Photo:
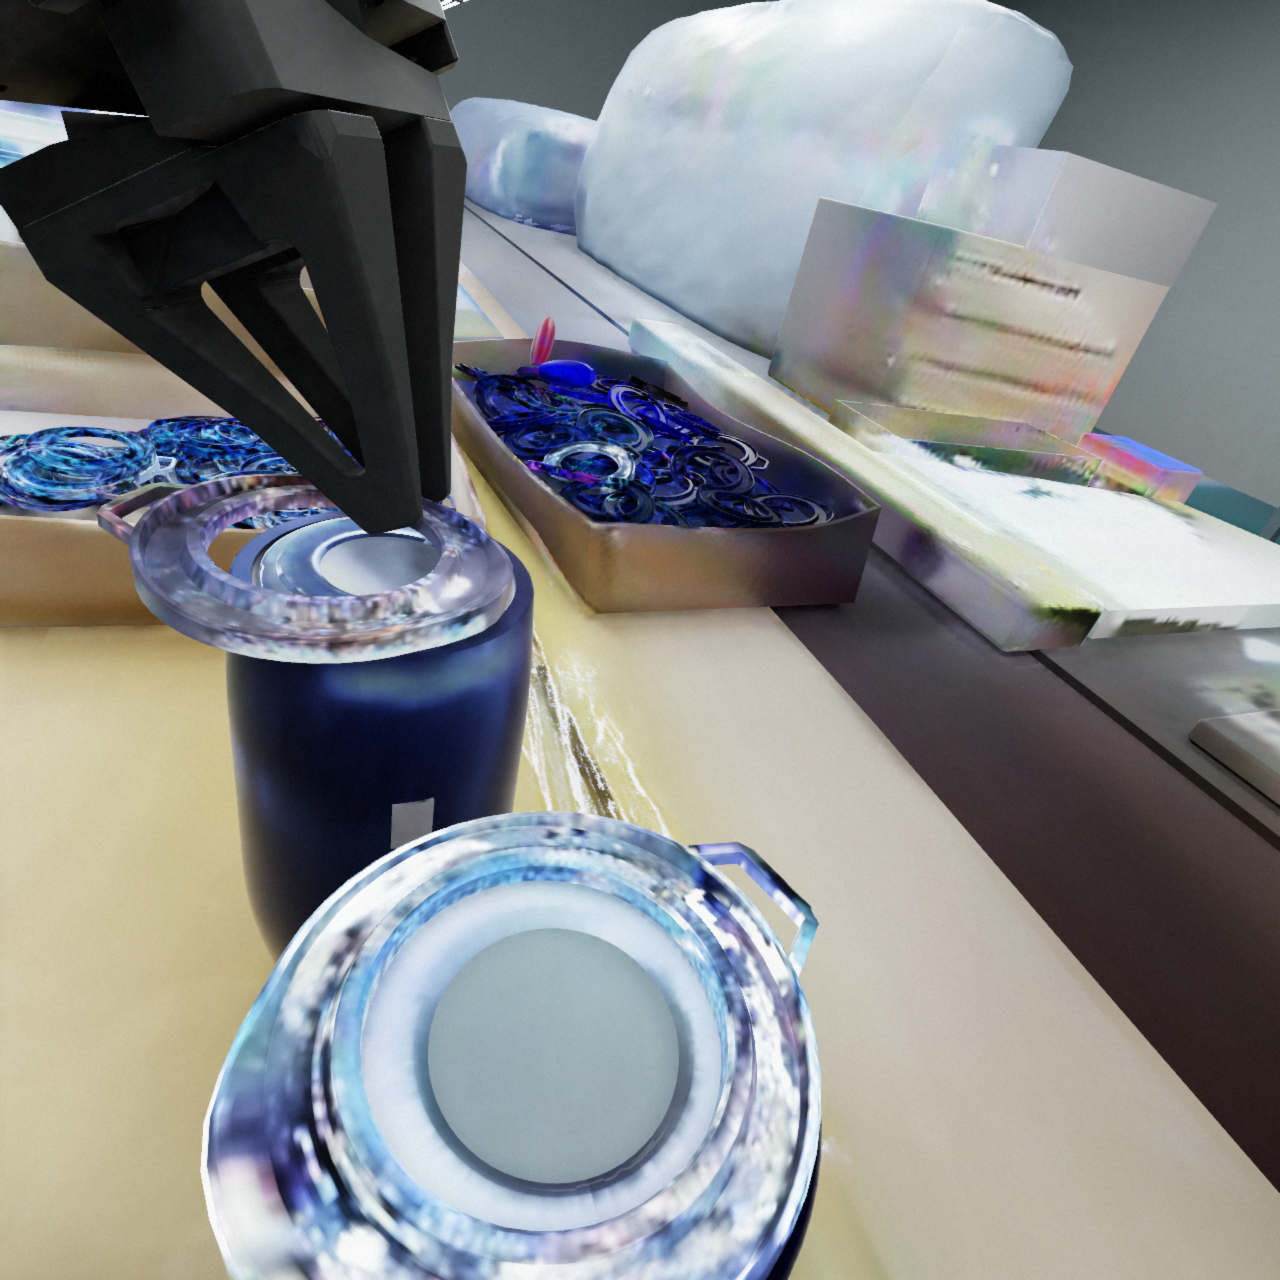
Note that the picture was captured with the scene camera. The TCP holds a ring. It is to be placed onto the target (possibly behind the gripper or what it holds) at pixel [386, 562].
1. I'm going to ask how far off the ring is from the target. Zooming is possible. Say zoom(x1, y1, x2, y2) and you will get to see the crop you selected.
zoom(0, 60, 790, 850)
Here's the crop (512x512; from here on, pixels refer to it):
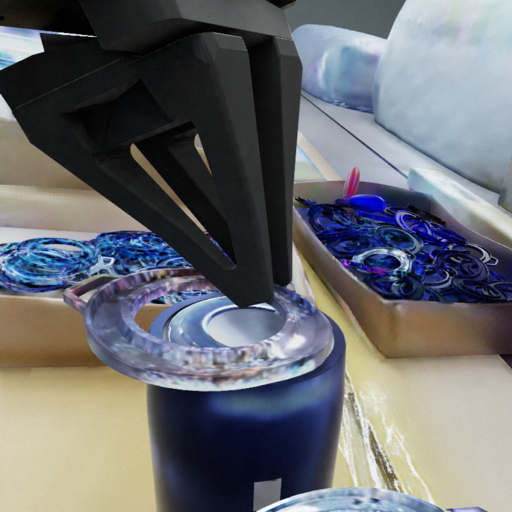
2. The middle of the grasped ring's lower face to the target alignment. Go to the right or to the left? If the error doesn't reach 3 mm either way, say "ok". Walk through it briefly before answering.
Lower end at [207, 326], target at [250, 325]
Gap along the axis ≈ 9.8 mm
Pushed straight on, it lands at [208, 351]
Its miss has a component of 42.4 px to the left
Scale that way ≈ 2.95 px/mm
Offset = 42.4 / 2.95 = 14.4 mm
Answer: right
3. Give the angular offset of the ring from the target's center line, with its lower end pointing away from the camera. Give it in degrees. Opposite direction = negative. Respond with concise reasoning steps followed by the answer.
If it were straight, the ring would be seen about 60° from end-on
It's seen about 60° from end-on
Its upper end leans 60 - 60 = 0°
Answer: 0
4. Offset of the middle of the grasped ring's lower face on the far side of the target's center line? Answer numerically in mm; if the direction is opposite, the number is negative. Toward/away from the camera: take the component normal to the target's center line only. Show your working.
Lower end at [207, 326], target at [250, 325]
Gap along the axis ≈ 9.8 mm
Pushed straight on, it lands at [208, 351]
Its miss has a component of 27.1 px nearer to the camera
Scale that way ≈ 1.41 px/mm
Offset = 27.1 / 1.41 = 19.2 mm
Answer: -19.2
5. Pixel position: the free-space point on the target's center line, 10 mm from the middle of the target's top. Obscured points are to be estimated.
[251, 302]
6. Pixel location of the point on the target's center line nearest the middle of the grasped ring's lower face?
[251, 302]
